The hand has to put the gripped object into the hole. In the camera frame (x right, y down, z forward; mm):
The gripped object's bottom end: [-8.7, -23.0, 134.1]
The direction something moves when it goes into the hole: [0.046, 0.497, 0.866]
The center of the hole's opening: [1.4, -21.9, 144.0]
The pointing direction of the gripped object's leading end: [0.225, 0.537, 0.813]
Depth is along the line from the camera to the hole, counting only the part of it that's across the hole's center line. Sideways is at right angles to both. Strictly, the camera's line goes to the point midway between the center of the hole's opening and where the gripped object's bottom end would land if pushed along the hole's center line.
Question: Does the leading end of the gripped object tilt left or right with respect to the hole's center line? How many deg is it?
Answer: 9.9° right
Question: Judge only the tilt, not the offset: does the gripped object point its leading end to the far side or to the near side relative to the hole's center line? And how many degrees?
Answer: 4.6° to the near side
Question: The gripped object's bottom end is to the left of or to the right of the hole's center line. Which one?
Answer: left
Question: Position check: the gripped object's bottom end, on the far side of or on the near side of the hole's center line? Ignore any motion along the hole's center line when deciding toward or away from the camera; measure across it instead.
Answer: near side
